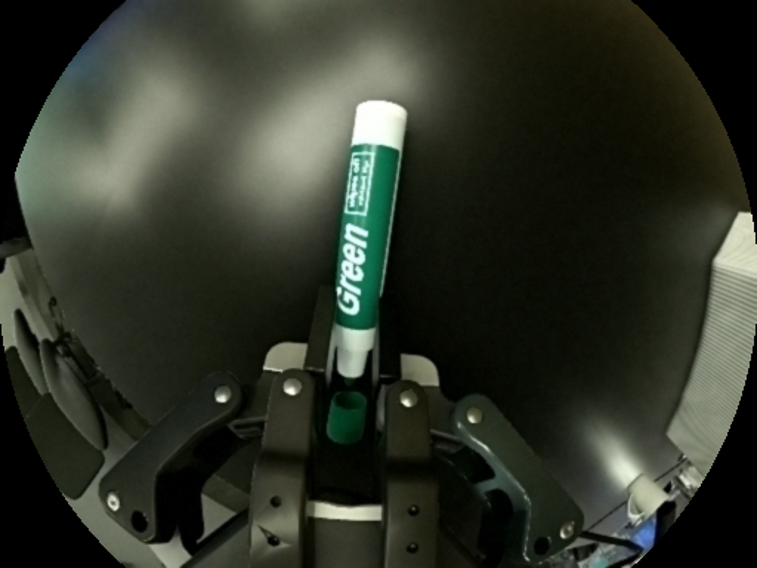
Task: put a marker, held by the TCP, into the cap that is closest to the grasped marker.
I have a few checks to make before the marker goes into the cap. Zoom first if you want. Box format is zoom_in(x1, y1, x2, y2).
zoom_in(250, 280, 410, 440)
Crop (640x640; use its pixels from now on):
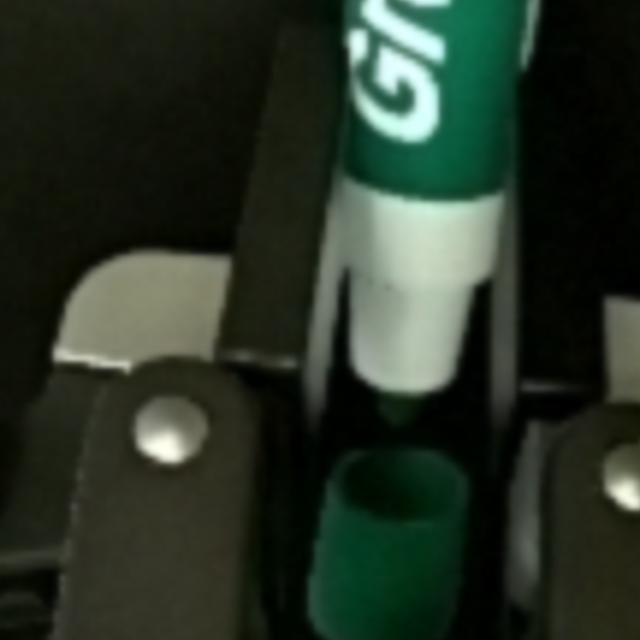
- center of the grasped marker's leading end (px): [398, 418]
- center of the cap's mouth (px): [400, 482]
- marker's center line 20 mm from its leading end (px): [414, 260]
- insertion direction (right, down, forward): [-0.12, 0.96, 0.25]
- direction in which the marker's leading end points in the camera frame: [-0.13, 0.96, 0.24]
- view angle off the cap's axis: 50 deg
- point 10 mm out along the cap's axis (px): [406, 414]
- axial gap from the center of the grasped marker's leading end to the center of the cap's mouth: 10 mm
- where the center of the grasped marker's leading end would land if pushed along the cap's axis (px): [393, 484]
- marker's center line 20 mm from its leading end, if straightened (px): [412, 260]
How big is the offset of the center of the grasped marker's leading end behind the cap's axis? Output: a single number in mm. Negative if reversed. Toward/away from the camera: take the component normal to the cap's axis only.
-1
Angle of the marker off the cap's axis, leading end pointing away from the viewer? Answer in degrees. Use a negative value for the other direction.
0
